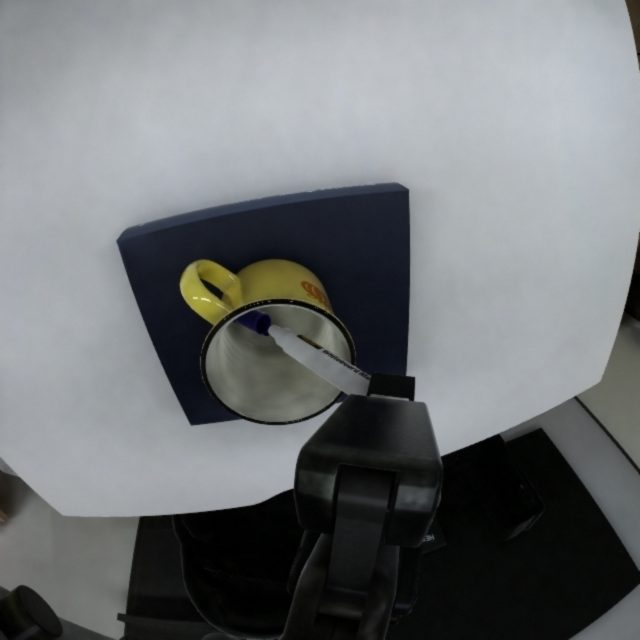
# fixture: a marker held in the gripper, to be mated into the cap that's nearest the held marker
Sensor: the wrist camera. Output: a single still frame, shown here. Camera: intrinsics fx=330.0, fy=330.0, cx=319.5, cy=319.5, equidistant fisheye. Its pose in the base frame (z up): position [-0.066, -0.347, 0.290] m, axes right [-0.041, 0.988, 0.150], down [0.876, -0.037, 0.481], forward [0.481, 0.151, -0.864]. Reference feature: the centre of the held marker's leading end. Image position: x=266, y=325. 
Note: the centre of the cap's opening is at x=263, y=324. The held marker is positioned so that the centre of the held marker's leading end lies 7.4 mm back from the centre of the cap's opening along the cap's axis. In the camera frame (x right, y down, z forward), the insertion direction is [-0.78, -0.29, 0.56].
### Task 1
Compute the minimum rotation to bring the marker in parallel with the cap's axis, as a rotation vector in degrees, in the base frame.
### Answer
[-8, -1, 1]

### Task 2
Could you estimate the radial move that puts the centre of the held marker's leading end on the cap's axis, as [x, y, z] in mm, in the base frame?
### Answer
[2.9, 2.8, -2.4]

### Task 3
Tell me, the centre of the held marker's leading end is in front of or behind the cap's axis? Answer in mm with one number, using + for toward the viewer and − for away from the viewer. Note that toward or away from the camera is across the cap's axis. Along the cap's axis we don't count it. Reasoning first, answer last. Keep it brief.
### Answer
Leading end at x=266, y=325, cap at x=263, y=324
Gap along the axis ≈ 7.4 mm
Pushed straight in, it lands at x=259, y=322
Its miss has a component of 4.5 px toward the viewer
Scale that way ≈ 0.97 px/mm
Offset = 4.5 / 0.97 = 4.6 mm
Answer: 4.6

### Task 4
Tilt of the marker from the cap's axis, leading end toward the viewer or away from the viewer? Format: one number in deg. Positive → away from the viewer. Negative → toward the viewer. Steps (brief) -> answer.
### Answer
Leading end at x=266, y=325
50 mm back along its center line: x=314, y=356
If it were straight, that would be at x=322, y=350
The difference has a component of 4.5 px toward the viewer
At about 0.9 px/mm, that's 4.5 / 0.9 = 5.0 mm
Its back end leans asin(5.0 / 50) = 6° that way, so its leading end points away from the viewer
Answer: 6

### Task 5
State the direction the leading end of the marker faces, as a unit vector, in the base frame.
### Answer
[0.03, -0.56, -0.83]
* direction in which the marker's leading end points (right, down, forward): [-0.67, -0.36, 0.65]
